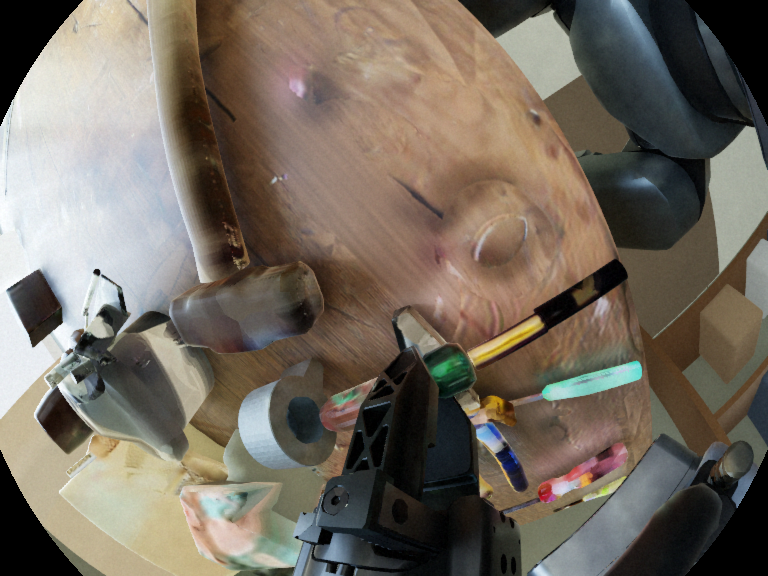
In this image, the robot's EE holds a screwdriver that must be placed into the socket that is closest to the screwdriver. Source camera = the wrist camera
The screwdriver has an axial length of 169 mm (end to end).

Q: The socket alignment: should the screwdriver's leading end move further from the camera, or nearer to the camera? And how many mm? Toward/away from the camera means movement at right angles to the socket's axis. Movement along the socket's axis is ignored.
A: nearer, 13 mm
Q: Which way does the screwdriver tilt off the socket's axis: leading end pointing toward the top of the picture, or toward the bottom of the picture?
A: down
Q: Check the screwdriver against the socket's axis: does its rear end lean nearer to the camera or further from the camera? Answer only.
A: further
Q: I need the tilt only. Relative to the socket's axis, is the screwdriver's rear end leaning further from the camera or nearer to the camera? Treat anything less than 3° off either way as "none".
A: none
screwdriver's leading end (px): (328, 418)
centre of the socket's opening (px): (306, 419)
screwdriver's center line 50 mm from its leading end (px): (405, 388)
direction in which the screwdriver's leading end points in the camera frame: [-0.83, 0.48, 0.27]
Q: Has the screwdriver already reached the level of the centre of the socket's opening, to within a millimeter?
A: no
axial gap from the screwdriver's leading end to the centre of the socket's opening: 4 mm
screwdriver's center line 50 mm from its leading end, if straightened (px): (406, 393)
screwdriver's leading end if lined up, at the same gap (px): (311, 418)
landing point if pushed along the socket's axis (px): (322, 419)
